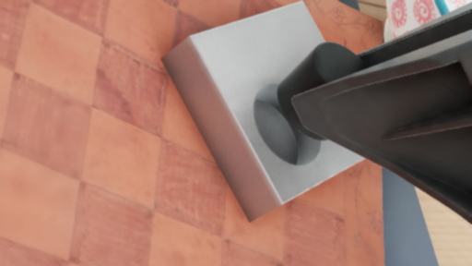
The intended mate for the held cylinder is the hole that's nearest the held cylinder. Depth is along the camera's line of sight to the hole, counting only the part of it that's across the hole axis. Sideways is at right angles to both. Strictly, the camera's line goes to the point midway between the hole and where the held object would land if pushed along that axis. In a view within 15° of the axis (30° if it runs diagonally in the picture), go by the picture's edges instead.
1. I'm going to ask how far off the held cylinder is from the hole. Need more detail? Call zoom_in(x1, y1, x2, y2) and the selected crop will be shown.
zoom_in(190, 20, 360, 190)
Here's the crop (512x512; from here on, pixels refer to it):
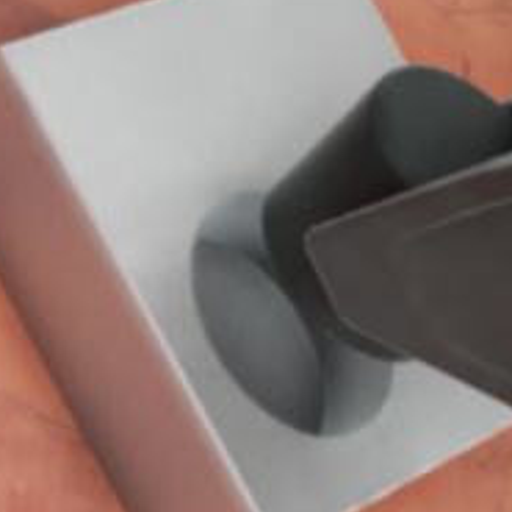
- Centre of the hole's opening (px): (294, 312)
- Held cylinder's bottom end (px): (351, 268)
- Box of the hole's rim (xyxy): [190, 190, 393, 436]
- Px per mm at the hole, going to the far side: 5.1
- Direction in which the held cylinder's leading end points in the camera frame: [-0.57, 0.56, 0.60]
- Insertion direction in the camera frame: [-0.62, 0.40, 0.67]
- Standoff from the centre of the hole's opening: 4.0 mm
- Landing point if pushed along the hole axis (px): (330, 282)
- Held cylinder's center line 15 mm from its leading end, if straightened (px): (433, 217)

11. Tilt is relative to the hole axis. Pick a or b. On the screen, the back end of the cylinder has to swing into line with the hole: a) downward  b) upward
a

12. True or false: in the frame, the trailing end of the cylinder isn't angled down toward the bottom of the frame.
True

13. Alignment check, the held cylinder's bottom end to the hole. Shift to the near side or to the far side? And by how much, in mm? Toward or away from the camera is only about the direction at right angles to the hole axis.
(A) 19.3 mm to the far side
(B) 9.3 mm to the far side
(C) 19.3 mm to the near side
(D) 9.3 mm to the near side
D

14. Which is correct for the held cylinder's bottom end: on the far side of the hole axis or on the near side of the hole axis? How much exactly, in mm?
9.3 mm to the far side

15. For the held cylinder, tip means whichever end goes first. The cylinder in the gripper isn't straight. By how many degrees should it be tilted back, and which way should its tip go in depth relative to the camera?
4°, tip away from the camera
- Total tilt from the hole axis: 10 degrees
